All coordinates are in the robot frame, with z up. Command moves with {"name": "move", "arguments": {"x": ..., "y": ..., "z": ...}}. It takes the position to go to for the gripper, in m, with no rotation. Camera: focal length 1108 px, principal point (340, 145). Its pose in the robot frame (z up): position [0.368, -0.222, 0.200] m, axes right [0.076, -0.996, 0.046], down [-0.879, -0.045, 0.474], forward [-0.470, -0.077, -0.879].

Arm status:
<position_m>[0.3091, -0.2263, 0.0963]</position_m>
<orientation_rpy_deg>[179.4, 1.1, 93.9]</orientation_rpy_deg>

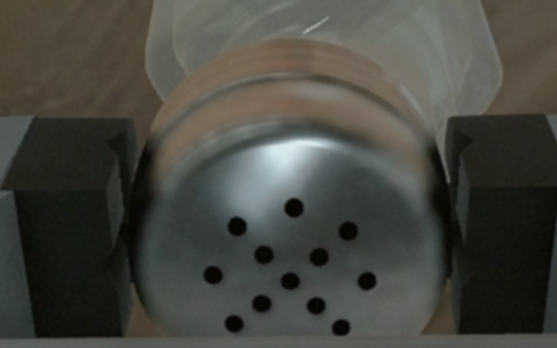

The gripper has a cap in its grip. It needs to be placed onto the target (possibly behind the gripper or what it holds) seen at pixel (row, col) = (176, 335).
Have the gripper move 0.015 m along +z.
{"name": "move", "arguments": {"x": 0.3091, "y": -0.2263, "z": 0.1113}}
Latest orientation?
[179.4, 1.1, 93.9]
